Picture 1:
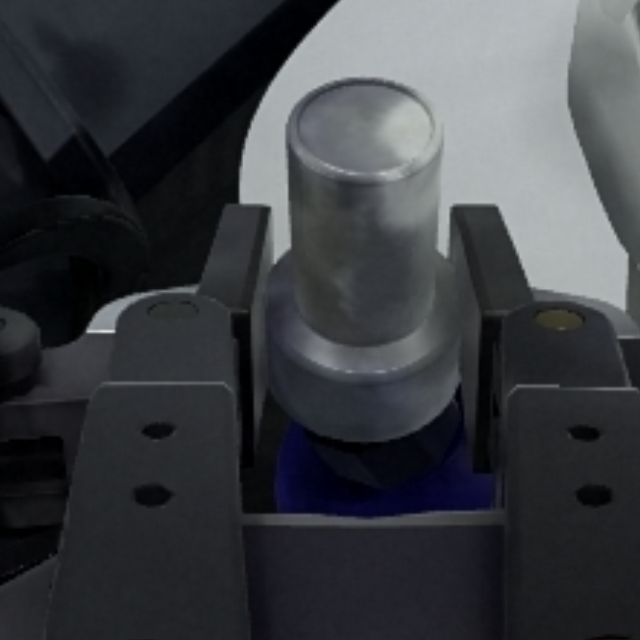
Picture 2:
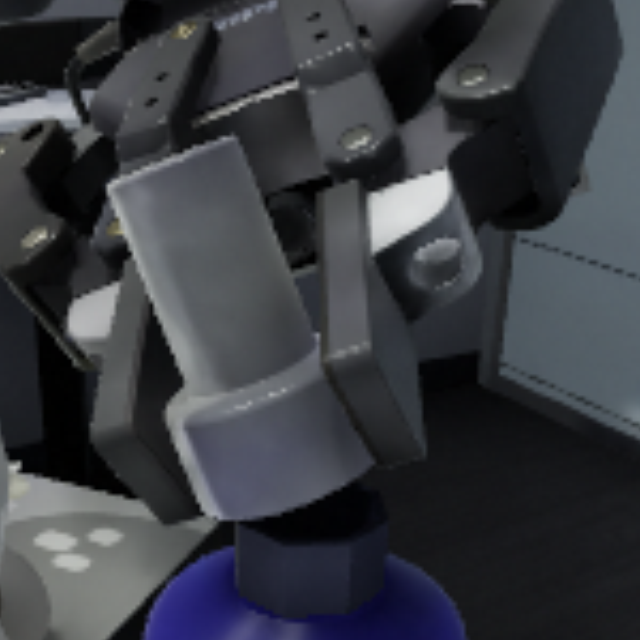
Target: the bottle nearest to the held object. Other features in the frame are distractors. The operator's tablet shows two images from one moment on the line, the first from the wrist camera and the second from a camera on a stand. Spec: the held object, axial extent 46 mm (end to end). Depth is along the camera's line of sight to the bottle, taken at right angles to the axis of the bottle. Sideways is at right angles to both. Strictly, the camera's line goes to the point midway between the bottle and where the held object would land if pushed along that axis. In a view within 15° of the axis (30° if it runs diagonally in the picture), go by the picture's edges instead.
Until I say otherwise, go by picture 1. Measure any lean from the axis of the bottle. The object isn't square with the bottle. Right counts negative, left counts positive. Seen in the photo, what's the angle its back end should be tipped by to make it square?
20°

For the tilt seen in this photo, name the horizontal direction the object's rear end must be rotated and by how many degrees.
Left, 20°

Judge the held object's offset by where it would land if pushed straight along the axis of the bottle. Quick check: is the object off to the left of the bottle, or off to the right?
It's off to the right.

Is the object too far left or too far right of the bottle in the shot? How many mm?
Right, 2 mm
